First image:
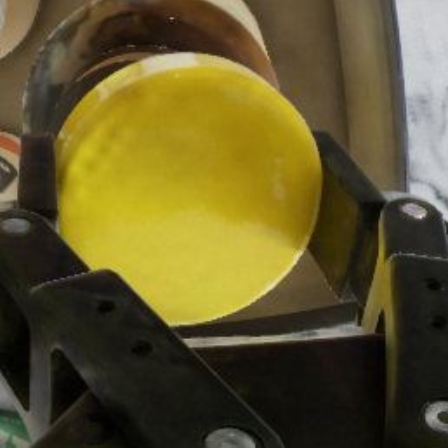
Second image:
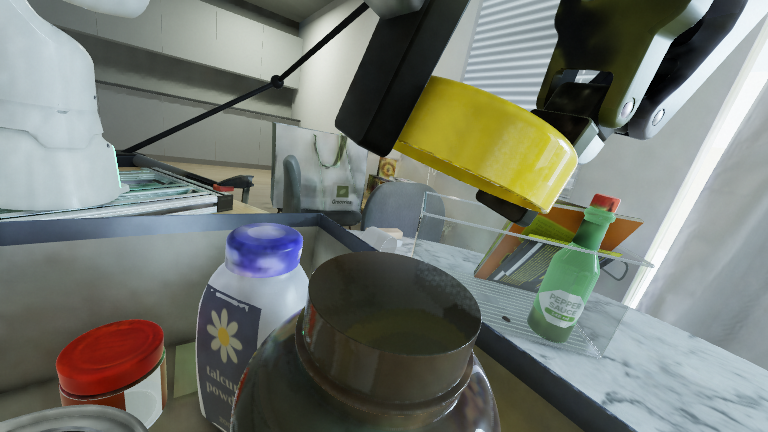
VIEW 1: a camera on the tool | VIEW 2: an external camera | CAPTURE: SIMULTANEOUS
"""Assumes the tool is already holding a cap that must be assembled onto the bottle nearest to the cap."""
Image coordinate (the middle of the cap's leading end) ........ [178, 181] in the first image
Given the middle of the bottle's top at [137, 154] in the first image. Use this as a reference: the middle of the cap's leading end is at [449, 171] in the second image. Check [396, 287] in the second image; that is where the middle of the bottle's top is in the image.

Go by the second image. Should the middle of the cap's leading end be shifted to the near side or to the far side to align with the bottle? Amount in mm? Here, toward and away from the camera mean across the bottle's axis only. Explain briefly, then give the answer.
The second image: leading end at [449, 171], bottle at [396, 287]
The first image: leading end at [178, 181], bottle at [137, 154]
Let g be the gap along the axis, d the offset away from the second image's camera, and s the offset to the right in the second image
s ≈ 6.5 mm
In the second image it looks 36.0 mm out along the axis: 0.87 g + 0.5 d - 0.02 s = 36.0
In the first image it looks 1.8 mm out along the axis: 0.3 g - 0.89 d + 0.34 s = 1.8
Solving: g = 34.6 mm, d = 12.1 mm
So: Near side, 12.1 mm

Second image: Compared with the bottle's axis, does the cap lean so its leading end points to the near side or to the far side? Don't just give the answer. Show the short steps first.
If it were straight, the cap would be seen about 85° from end-on
It's seen about 93° from end-on
Its back end leans 93 - 85 = 8° to the far side, so its leading end points to the near side
So: Near side

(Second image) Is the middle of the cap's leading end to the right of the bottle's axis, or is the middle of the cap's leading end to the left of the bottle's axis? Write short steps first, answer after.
Leading end at [449, 171], bottle at [396, 287]
Gap along the axis ≈ 34.7 mm
Pushed straight on, it lands at [421, 275]
Its miss has a component of 21.2 px right
Scale that way ≈ 3.26 px/mm
Offset = 21.2 / 3.26 = 6.5 mm
So: Right

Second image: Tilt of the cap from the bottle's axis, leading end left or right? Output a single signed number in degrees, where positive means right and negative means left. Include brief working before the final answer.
Leading end at [449, 171]
10 mm back along its center line: [464, 139]
If it were straight, that would be at [458, 137]
The difference has a component of 7.5 px right
At about 3.57 px/mm, that's 7.5 / 3.57 = 2.1 mm
Its back end leans asin(2.1 / 10) = 12° that way, so its leading end points left
So: -12
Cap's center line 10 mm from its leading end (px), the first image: [186, 198]
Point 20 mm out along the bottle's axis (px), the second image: [411, 223]
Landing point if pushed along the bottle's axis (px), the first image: [187, 139]

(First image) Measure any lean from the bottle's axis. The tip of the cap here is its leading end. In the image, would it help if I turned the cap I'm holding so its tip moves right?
Yes

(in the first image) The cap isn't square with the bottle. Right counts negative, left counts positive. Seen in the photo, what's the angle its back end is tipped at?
-14°

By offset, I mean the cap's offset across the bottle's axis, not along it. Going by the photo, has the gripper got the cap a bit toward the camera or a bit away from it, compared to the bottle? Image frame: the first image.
A bit toward the camera, 8.2 mm.

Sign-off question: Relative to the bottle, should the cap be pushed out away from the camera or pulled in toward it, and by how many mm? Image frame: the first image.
Out away from the camera, 8.2 mm
